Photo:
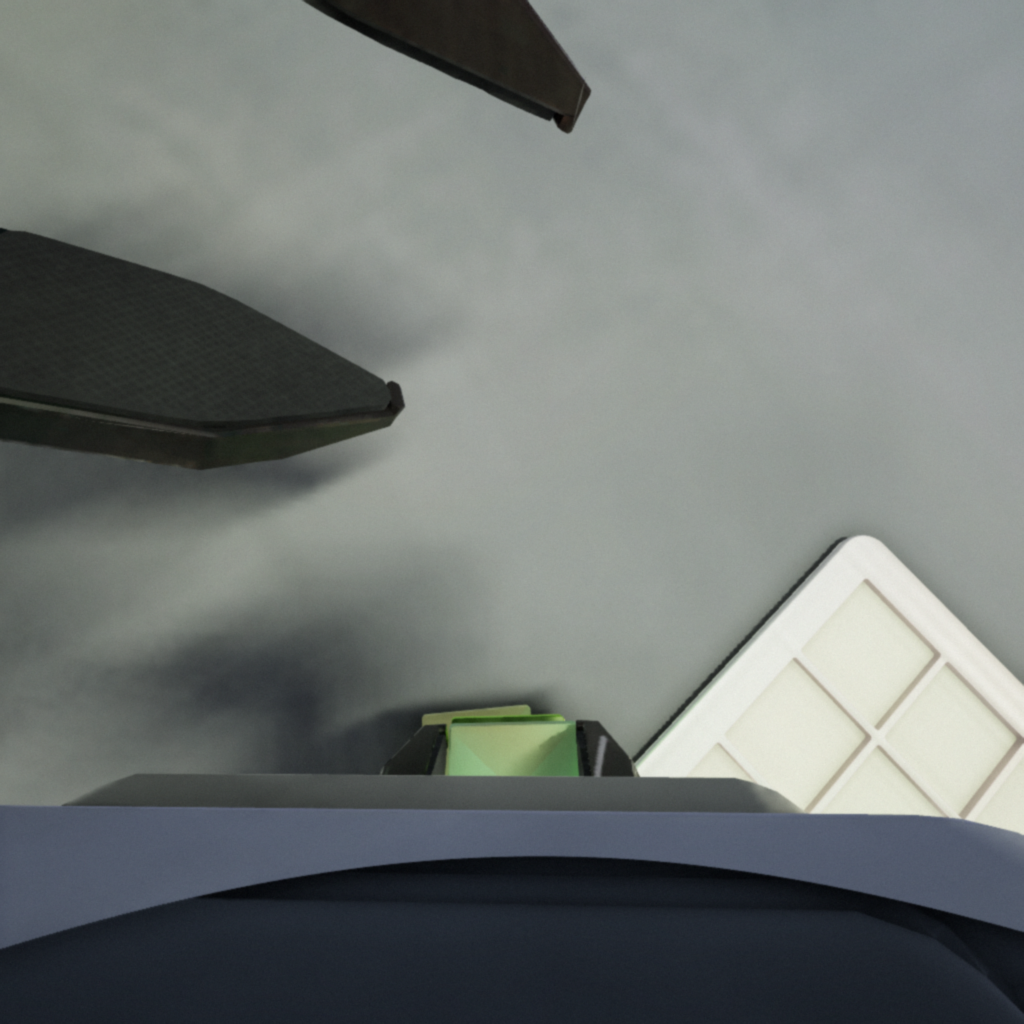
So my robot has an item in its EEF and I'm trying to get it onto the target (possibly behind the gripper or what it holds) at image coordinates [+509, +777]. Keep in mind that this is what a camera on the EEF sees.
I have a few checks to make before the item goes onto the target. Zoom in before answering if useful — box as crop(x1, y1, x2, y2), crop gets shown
crop(370, 680, 650, 960)
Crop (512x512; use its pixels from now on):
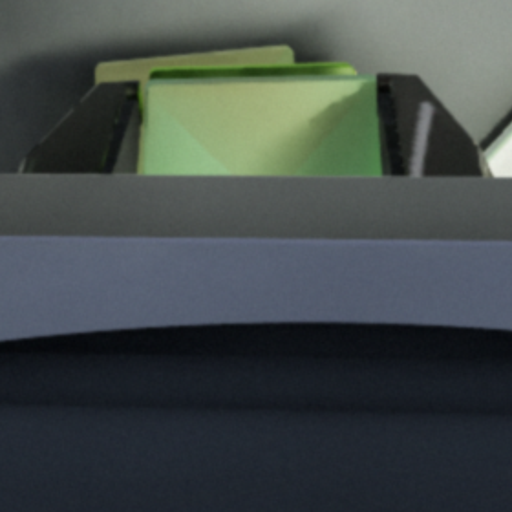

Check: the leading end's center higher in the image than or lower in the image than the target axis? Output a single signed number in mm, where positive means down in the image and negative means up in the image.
-1.4

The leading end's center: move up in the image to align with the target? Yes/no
No

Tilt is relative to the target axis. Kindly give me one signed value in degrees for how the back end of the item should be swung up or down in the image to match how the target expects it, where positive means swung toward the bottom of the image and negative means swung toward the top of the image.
-6°

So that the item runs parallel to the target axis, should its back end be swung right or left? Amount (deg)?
Left, 2°

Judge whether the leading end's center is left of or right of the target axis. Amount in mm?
Left, 0.7 mm
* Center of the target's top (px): (254, 177)
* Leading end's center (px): (261, 196)
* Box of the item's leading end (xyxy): [140, 72, 376, 326]
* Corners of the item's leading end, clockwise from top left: (145, 78), (376, 72), (376, 314), (140, 326)
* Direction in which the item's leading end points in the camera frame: [-0.14, 0.09, 0.99]

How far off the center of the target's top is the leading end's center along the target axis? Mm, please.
Hard to tell from nearly end-on: probably 2 to 18 mm. A look from the side would settle it.
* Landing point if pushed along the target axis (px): (248, 166)
